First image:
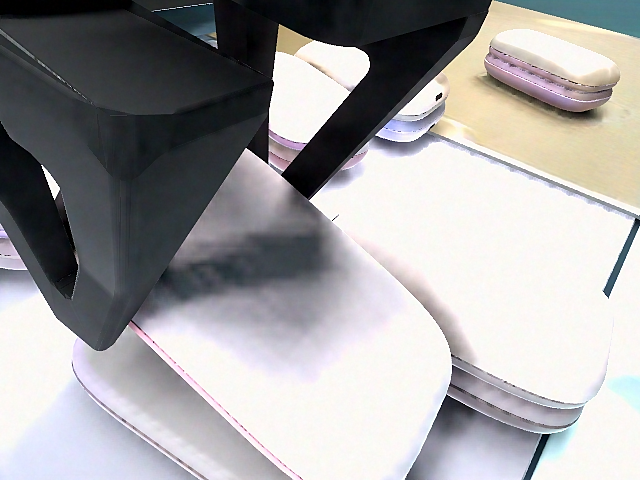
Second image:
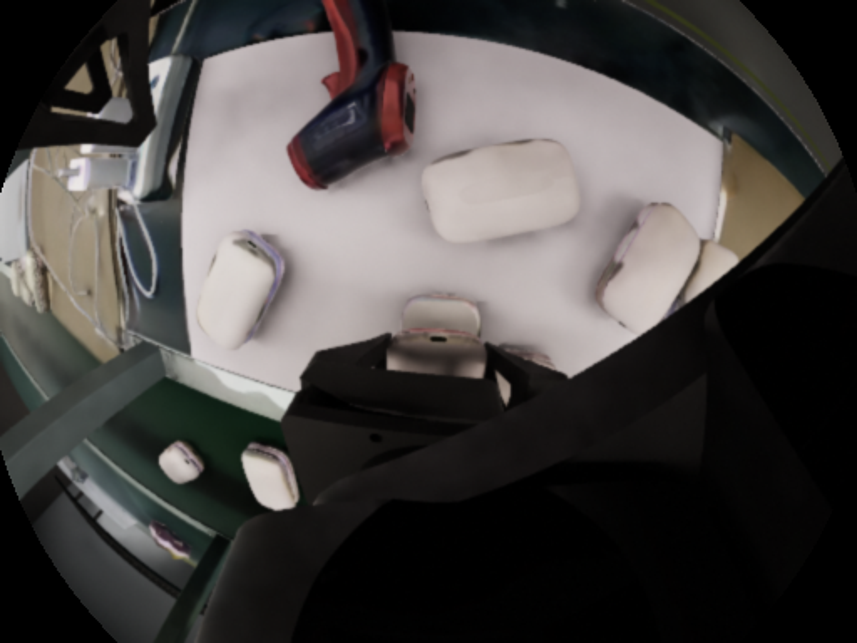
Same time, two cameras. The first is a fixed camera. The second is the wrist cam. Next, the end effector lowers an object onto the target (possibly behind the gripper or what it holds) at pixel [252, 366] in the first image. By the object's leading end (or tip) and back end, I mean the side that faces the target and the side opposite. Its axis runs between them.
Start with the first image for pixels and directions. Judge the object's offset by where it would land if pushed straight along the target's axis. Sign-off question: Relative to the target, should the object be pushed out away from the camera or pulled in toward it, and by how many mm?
Out away from the camera, 1.0 mm

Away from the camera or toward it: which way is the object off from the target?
toward

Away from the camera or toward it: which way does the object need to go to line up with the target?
away

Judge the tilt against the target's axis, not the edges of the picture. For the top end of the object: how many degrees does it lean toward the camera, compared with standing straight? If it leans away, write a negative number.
+11°

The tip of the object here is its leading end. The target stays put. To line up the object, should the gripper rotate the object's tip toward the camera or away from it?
Rotate the tip 11° toward the camera.

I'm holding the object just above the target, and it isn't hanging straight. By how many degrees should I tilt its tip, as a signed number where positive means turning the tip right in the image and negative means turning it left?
19°

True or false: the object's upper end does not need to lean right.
true

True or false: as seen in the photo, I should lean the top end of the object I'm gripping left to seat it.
True
